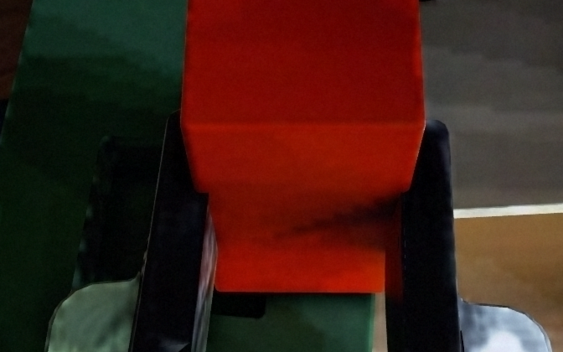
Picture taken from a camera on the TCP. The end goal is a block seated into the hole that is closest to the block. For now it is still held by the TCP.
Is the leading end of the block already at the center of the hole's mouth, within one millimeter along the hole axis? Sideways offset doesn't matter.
no
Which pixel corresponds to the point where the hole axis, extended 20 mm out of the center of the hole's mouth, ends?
(165, 171)
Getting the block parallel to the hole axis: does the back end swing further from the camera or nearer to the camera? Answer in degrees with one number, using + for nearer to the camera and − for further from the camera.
-1
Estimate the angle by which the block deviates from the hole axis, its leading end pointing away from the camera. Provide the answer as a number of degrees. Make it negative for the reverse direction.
+1
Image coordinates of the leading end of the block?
(300, 217)
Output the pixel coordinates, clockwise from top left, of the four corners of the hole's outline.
(101, 133), (282, 146), (264, 318), (68, 302)
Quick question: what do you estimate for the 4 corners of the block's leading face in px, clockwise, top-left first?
(221, 145), (379, 146), (385, 294), (215, 293)
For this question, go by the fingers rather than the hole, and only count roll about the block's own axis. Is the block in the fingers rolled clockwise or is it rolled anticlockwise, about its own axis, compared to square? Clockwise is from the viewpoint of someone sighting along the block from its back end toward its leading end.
anticlockwise
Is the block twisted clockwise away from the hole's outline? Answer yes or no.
No
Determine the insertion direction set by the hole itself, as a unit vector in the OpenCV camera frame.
[0.04, 0.44, 0.90]
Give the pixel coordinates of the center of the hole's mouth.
(178, 221)
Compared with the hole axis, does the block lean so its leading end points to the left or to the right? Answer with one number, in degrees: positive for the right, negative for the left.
0
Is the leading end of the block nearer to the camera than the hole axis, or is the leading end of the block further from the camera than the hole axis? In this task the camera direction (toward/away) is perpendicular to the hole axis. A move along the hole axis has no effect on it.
nearer
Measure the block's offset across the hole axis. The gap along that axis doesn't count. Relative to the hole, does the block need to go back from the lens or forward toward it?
Back from the lens, 4 mm.
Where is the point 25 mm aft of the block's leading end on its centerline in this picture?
(301, 152)
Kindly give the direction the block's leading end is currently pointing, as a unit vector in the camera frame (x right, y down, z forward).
[0.03, 0.42, 0.91]
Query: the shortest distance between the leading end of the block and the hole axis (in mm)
22
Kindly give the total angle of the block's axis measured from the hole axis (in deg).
1
